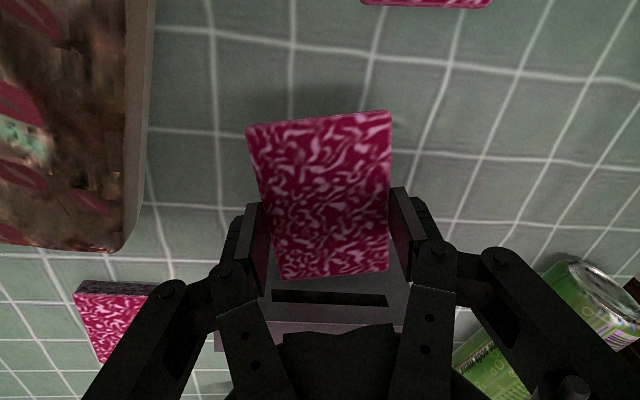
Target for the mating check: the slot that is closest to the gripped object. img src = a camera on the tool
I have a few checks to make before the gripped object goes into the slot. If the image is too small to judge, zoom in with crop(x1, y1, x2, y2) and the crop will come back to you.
crop(220, 60, 560, 400)
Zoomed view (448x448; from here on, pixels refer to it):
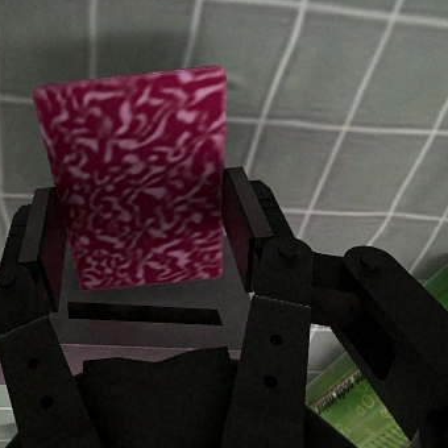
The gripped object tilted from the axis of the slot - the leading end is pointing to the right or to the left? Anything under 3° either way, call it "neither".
right
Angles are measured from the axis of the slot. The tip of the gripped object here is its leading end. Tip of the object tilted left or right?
Right
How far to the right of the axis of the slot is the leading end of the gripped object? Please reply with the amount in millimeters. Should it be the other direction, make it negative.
-1.5
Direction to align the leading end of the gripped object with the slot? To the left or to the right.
right
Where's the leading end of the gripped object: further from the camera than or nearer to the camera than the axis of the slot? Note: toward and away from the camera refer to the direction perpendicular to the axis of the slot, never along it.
further
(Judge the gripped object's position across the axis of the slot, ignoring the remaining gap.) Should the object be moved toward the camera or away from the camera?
toward the camera
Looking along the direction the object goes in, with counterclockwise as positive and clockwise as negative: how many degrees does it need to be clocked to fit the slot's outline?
2°
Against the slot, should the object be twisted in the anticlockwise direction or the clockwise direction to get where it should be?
anticlockwise
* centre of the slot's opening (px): x=145, y=313
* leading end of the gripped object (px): x=149, y=284
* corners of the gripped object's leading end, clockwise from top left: x=82, y=289, x=218, y=275, x=219, y=279, x=82, y=293
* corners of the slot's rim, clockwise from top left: x=67, y=301, x=218, y=309, x=222, y=325, x=66, y=318
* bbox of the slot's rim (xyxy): [66, 301, 222, 325]
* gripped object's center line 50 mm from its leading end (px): x=138, y=183
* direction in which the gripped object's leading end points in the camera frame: [0.10, 0.81, 0.57]
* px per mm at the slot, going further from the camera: 2.0
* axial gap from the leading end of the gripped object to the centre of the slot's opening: 10.3 mm
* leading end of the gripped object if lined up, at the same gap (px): x=150, y=297
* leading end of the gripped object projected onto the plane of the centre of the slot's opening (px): x=145, y=301
